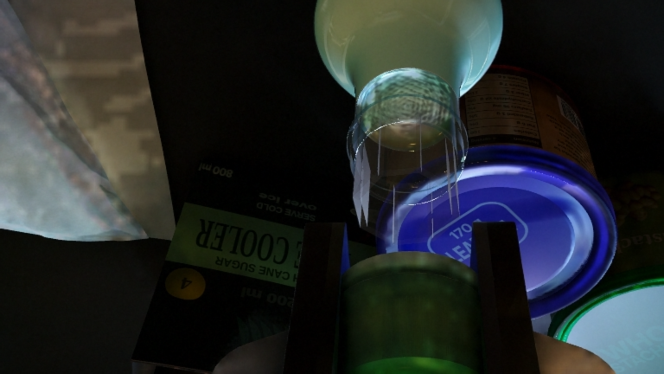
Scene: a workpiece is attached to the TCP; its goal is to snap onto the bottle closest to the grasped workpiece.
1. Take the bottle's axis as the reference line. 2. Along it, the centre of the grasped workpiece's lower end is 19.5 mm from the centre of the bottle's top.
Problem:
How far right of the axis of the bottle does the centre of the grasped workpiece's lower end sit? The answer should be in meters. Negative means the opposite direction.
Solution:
0.0005
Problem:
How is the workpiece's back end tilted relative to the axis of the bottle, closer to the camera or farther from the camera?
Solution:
farther
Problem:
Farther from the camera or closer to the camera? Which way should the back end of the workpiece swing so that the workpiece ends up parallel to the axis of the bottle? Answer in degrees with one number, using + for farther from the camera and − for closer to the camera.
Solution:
-10
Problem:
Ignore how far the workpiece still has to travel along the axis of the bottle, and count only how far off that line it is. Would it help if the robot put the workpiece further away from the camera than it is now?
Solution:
No
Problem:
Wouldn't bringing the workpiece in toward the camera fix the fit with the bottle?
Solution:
Yes
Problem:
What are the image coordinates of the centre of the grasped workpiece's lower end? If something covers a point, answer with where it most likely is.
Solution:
(408, 292)
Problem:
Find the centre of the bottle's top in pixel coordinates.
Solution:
(406, 207)
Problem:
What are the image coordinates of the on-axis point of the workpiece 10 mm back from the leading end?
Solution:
(410, 344)
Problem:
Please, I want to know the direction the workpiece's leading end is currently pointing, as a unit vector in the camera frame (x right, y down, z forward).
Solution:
[0.04, -0.77, 0.63]
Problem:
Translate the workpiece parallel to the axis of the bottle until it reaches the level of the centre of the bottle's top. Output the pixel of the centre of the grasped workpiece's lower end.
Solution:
(408, 214)
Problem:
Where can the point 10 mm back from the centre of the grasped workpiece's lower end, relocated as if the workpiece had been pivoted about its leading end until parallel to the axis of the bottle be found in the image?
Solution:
(408, 338)
